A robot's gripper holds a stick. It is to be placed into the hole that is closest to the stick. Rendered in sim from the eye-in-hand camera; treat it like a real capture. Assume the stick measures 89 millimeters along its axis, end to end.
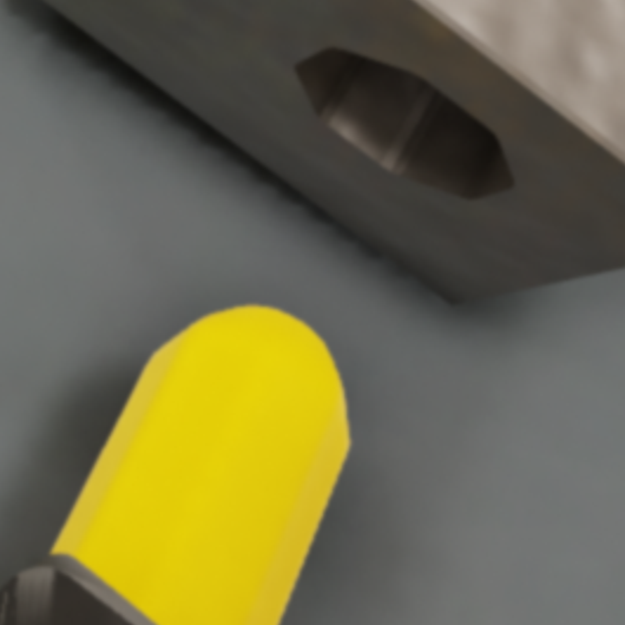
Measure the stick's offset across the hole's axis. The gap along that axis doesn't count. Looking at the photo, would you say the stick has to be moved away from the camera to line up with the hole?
No
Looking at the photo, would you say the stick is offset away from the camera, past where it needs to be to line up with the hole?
Yes
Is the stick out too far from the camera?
Yes
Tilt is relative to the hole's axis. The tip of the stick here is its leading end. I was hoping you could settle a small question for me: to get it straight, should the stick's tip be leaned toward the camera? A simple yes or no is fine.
Yes
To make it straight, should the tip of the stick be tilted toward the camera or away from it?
The tip should be tilted 21° toward the camera.
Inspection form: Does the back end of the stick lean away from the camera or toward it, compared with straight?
The back end leans 21° toward the camera.
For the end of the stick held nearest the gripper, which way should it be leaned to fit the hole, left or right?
left
